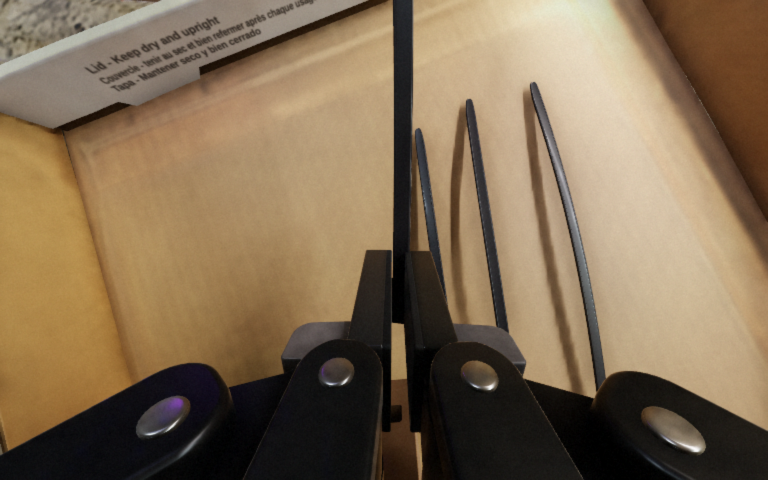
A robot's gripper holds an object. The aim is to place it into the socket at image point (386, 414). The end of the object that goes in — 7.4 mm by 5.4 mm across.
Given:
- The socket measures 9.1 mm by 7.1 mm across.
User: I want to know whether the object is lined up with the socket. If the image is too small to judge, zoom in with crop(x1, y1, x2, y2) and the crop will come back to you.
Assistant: crop(230, 140, 520, 430)
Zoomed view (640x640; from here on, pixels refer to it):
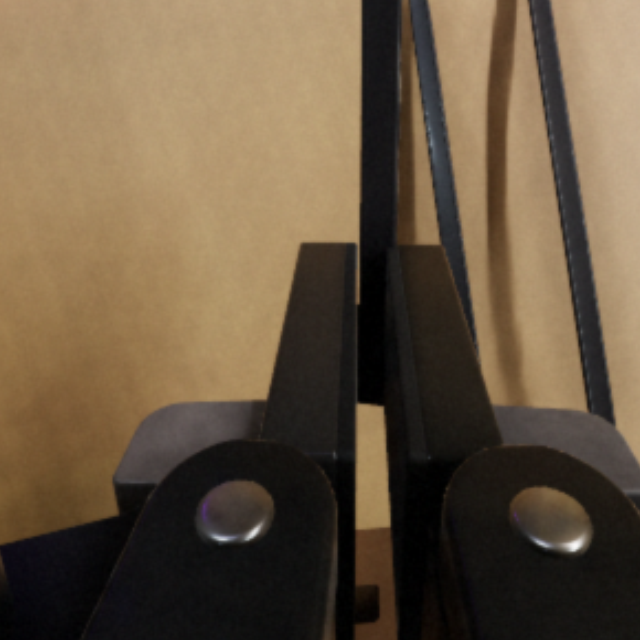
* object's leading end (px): (373, 397)
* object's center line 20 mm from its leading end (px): (371, 255)
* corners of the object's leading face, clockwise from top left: (351, 385), (403, 390), (398, 411), (342, 405)
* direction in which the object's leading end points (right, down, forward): [0.03, 0.97, 0.26]
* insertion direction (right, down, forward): [0.12, 0.99, 0.11]
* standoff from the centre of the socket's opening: 28.9 mm
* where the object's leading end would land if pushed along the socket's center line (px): (397, 596)

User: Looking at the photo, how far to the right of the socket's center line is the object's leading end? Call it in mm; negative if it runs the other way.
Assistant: 7.2

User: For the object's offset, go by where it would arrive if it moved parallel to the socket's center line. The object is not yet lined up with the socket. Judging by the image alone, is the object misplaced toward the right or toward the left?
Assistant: Toward the right

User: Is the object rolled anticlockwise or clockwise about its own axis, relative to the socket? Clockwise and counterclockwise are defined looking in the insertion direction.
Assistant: clockwise

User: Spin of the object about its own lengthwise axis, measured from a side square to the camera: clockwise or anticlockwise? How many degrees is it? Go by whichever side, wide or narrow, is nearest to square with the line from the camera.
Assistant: 11° clockwise

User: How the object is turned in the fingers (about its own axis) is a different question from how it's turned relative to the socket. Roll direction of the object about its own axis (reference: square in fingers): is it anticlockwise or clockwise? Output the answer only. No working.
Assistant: clockwise

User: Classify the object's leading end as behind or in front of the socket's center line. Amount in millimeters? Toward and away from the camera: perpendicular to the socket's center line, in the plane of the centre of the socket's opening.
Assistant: 0.2 mm behind

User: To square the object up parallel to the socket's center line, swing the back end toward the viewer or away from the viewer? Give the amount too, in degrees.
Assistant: 9° away

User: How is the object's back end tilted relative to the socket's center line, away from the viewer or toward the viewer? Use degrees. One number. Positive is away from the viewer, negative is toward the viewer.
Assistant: -9
